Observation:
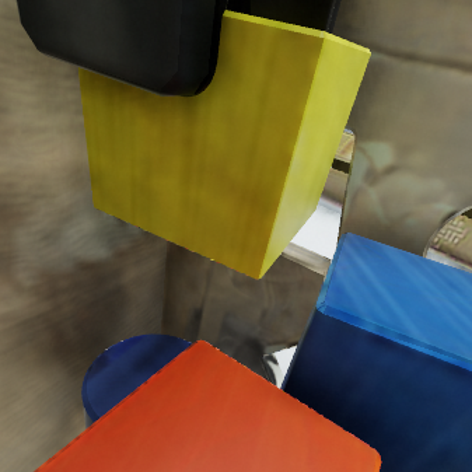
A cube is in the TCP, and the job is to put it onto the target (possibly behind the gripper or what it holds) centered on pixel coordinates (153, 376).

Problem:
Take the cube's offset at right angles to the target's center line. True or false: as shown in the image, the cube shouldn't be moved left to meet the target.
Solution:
False
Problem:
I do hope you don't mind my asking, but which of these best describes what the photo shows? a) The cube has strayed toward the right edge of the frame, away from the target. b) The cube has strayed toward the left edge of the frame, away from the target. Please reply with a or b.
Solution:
a
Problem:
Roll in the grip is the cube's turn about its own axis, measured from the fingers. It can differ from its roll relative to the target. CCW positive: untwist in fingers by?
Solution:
-4°
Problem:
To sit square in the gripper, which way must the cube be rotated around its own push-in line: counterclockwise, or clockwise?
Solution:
It must be rotated clockwise, by 4 degrees.
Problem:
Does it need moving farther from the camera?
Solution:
No.
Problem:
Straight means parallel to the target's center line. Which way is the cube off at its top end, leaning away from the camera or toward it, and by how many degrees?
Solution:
Toward the camera, 4°
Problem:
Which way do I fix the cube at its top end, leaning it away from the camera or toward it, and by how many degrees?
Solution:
Away from the camera, 4°
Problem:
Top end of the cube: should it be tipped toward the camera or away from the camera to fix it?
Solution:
away
